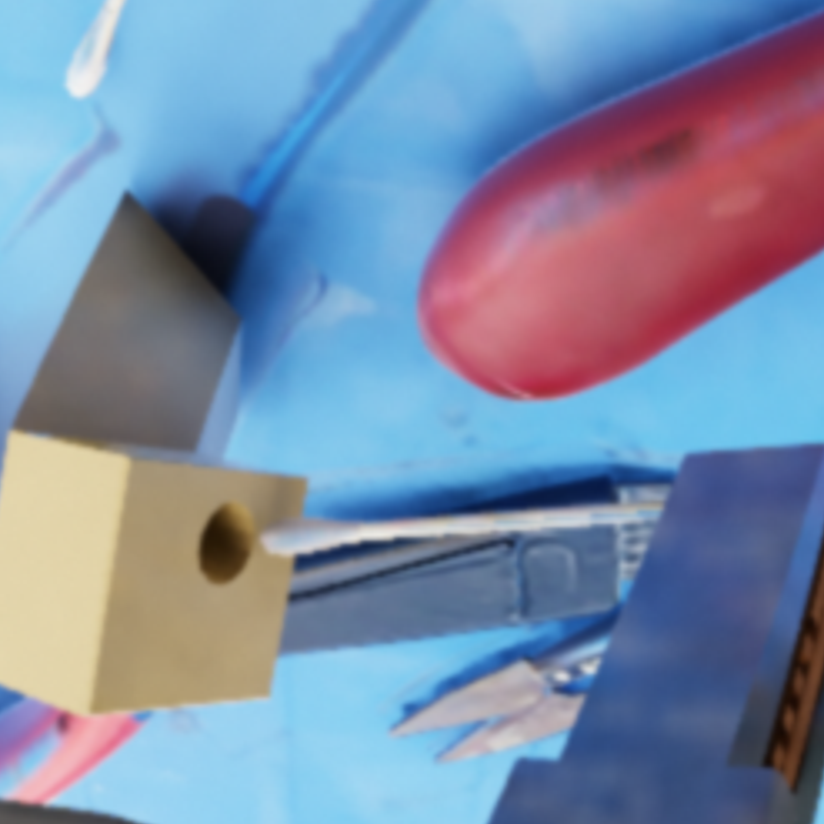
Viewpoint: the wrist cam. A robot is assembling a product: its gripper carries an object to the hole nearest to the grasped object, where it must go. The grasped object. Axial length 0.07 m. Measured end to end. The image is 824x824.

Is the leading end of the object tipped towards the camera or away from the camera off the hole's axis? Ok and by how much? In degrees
away, 3.6 degrees

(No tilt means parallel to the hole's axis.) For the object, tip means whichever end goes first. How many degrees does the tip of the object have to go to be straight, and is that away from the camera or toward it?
3.6°, toward the camera

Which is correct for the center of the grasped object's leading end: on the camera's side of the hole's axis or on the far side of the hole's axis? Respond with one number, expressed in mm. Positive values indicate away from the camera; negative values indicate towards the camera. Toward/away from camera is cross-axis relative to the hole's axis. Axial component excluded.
6.9

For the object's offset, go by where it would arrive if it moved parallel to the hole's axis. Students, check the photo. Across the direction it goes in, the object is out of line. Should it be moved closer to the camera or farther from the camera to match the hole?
Closer

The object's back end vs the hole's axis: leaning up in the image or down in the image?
up
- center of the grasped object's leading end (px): [265, 538]
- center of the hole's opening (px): [227, 543]
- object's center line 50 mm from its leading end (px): [631, 509]
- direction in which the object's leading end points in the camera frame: [-0.84, 0.04, 0.55]
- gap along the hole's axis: 0.3 mm
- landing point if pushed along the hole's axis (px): [263, 537]
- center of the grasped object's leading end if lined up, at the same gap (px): [229, 543]
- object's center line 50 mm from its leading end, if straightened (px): [627, 629]
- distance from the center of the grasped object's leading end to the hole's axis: 7.1 mm
